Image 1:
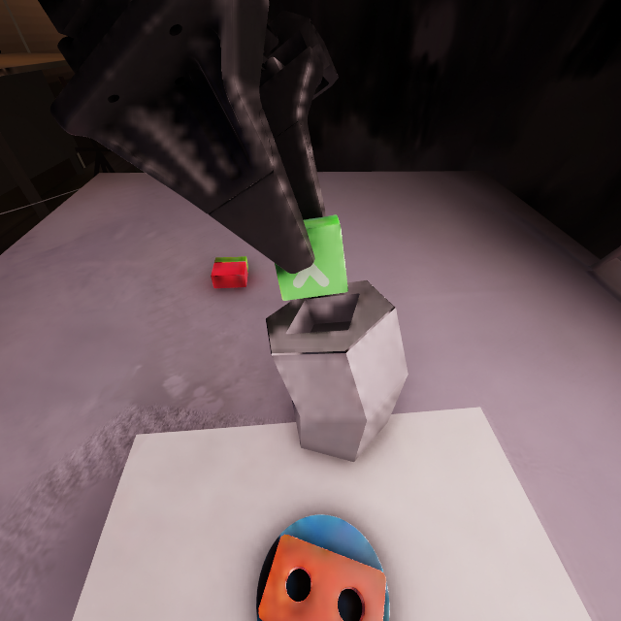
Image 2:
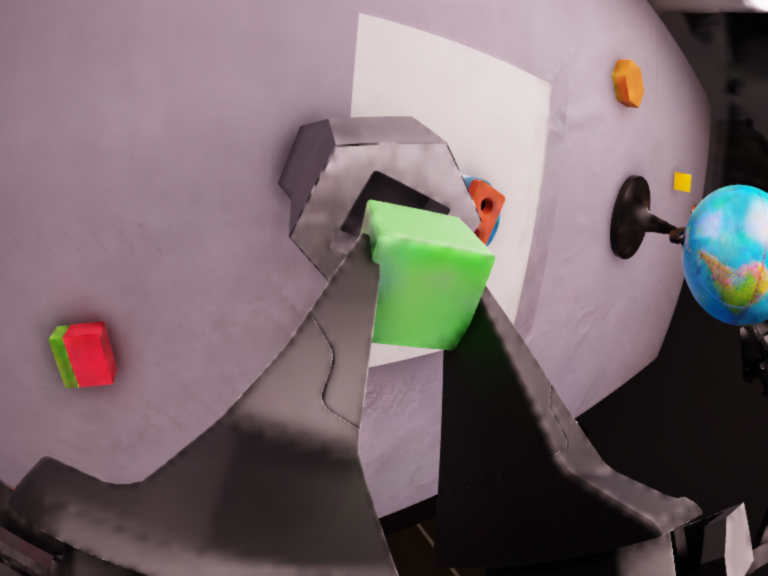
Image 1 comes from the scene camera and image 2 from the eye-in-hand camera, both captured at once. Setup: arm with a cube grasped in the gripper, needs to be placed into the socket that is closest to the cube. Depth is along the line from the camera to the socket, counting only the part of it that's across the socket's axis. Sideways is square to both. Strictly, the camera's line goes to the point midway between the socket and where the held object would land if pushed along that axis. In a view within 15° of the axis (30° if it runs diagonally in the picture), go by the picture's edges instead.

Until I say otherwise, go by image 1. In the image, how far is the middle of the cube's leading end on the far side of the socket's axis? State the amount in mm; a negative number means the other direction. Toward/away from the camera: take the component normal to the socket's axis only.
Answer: -1
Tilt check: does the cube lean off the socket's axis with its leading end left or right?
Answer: Left
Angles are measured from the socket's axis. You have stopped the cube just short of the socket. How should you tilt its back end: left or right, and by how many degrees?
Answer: Left, 8°
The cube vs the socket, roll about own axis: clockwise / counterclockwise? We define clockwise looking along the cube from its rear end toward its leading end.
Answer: Counterclockwise
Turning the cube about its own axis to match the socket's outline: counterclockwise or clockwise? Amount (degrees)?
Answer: 17 deg clockwise
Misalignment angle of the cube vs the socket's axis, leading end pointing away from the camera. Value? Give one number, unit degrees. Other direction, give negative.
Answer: -5
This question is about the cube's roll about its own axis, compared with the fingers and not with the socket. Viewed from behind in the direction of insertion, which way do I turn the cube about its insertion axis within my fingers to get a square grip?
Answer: Clockwise
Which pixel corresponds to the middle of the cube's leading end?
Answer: (315, 285)
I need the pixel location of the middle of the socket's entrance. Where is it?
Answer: (324, 312)
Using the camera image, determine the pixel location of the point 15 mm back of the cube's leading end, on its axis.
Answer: (310, 252)
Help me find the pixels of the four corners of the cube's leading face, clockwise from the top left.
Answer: (289, 280), (344, 272), (348, 292), (282, 301)
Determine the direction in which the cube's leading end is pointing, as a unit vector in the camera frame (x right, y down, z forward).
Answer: [0.16, 0.90, 0.41]
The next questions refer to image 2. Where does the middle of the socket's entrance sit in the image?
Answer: (390, 227)
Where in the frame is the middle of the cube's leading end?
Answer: (403, 251)
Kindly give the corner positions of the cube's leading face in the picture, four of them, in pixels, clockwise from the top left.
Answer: (367, 198), (460, 217), (433, 297), (348, 285)
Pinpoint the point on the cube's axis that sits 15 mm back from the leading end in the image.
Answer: (413, 275)
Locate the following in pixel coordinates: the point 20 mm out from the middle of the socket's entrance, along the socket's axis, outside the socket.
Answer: (405, 262)
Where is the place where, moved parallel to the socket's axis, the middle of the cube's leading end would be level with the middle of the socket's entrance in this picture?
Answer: (392, 227)
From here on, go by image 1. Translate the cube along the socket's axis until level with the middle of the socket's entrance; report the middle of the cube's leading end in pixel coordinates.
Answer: (324, 313)
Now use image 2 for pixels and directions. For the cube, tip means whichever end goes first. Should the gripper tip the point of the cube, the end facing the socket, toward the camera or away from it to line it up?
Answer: Toward the camera
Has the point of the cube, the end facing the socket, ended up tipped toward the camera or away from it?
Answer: Away from it
